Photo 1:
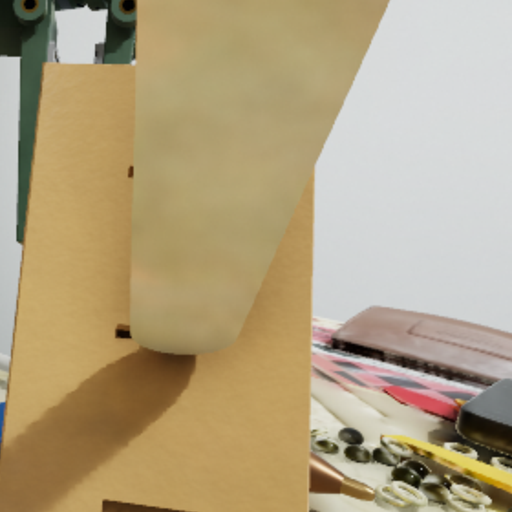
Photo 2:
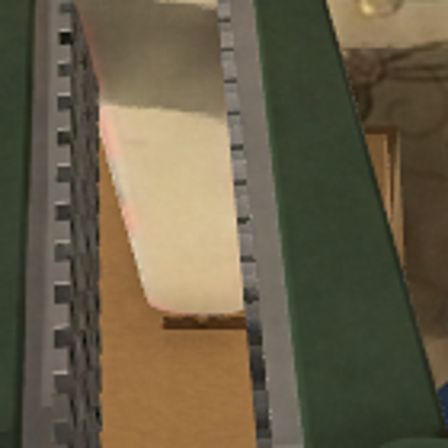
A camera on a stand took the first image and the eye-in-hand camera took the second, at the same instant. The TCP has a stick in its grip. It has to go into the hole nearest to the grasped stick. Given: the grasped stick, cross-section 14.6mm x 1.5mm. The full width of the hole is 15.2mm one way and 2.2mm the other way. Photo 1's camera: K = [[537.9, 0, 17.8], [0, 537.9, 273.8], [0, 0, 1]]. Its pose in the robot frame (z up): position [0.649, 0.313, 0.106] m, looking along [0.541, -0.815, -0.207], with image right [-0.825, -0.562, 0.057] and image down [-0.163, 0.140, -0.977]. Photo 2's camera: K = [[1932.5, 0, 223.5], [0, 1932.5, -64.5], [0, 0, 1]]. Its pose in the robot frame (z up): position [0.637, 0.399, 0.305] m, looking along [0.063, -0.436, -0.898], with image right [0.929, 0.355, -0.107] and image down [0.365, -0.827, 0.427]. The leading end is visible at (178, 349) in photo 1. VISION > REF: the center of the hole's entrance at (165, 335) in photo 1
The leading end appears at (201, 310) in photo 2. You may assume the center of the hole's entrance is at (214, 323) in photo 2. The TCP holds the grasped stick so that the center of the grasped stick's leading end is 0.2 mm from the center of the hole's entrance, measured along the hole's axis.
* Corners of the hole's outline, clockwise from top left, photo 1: (116, 323), (216, 333), (215, 347), (115, 337)
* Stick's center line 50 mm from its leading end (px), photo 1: (230, 106)
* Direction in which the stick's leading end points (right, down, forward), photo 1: [0.18, 0.49, 0.86]
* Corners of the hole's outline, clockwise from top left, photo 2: (162, 316), (268, 317), (267, 330), (161, 329)
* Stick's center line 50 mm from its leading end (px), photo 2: (183, 210)
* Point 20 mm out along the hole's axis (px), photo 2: (199, 243)
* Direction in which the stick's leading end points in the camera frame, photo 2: [0.03, 0.42, 0.91]
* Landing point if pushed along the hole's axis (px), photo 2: (201, 311)
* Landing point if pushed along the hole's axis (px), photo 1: (178, 349)
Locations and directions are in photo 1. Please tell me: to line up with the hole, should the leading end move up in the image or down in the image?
Up
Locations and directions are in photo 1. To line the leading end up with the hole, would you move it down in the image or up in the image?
Up
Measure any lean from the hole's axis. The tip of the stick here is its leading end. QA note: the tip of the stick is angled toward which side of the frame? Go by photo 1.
Right
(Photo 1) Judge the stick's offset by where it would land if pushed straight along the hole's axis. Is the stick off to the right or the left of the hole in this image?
The right
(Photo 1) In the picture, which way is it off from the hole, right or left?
right
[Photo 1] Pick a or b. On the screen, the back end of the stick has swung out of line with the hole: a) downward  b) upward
b
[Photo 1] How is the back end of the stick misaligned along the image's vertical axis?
Tilted up
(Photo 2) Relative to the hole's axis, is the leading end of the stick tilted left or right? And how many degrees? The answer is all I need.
Left, 0.4°
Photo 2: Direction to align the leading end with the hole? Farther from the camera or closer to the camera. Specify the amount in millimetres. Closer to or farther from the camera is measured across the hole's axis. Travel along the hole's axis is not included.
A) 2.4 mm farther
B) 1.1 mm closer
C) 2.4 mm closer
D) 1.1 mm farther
C
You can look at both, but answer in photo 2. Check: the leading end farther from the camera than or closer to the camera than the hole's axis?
Farther
